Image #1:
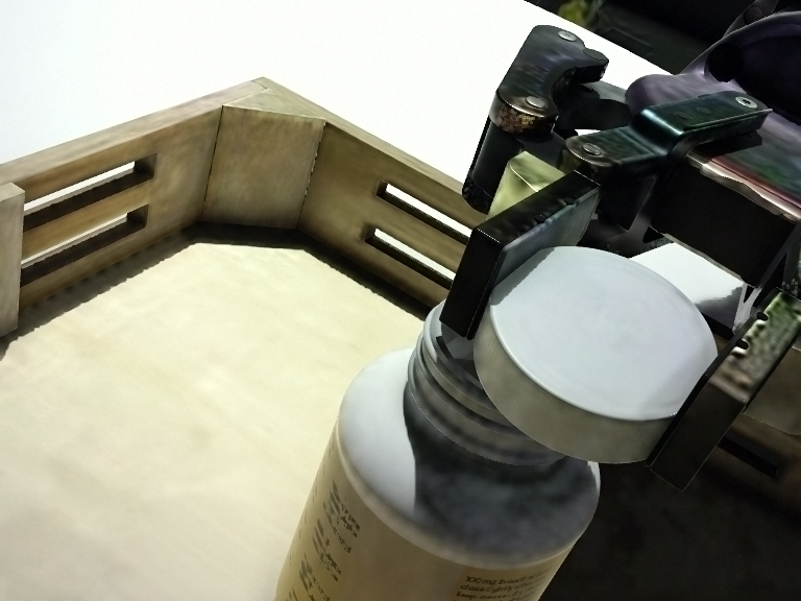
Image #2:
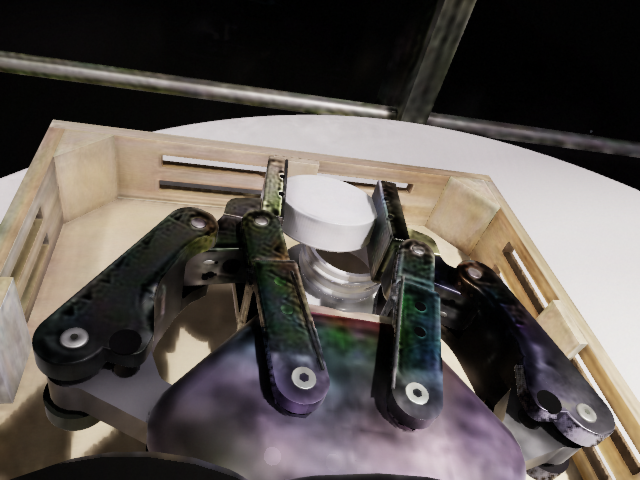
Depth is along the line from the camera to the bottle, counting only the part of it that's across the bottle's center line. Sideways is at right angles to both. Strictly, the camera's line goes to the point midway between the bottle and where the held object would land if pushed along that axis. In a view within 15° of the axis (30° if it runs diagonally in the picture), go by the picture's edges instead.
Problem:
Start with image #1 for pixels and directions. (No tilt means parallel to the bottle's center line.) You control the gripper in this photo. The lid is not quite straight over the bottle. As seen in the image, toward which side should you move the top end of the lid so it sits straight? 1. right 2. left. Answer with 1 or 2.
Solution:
1

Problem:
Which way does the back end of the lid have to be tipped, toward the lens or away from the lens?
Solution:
Away from the lens

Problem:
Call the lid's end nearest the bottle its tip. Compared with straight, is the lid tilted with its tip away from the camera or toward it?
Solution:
It's tilted with its tip away from the camera.

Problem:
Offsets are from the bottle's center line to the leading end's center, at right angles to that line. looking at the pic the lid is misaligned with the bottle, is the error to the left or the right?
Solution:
to the right

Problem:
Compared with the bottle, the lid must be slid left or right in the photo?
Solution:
Left

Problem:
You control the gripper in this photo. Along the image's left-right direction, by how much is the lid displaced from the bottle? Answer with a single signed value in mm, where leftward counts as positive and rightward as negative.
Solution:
-12 mm

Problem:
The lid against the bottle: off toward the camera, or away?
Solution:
toward the camera

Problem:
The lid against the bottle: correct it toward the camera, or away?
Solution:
away

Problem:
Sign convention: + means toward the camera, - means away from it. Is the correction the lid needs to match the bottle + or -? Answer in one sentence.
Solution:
The correction is -.
